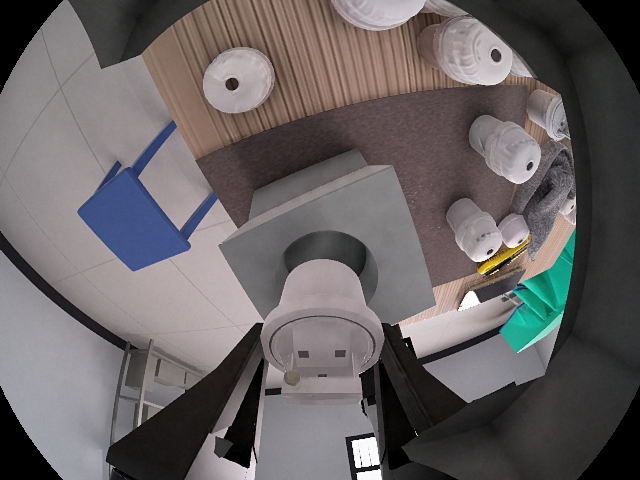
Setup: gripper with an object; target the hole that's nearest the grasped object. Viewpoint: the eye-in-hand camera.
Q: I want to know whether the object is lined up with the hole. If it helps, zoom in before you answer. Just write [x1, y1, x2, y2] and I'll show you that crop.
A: [190, 130, 500, 440]
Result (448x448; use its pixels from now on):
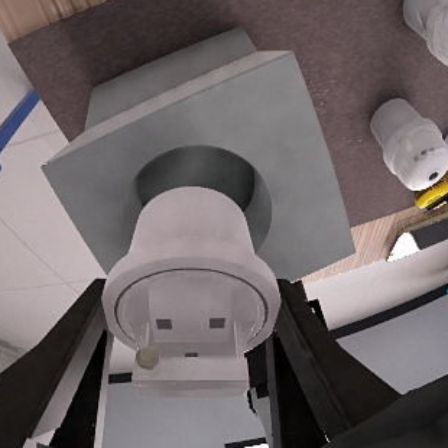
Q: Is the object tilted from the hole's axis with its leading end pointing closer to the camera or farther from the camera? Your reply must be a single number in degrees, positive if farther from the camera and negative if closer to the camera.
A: -10
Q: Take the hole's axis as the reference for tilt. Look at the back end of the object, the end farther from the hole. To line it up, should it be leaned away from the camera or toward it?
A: Toward it
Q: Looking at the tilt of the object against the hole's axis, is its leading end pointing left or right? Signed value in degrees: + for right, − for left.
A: +1
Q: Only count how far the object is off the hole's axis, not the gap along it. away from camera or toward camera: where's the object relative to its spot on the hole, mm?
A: away from camera, 3.2 mm
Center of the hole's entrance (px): [198, 218]
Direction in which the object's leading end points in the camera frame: [0.01, -0.46, 0.89]
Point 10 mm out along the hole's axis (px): [199, 231]
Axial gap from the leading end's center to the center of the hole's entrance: 4.9 mm
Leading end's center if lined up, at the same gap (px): [198, 224]
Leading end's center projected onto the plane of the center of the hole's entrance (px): [191, 226]
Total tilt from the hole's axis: 10°
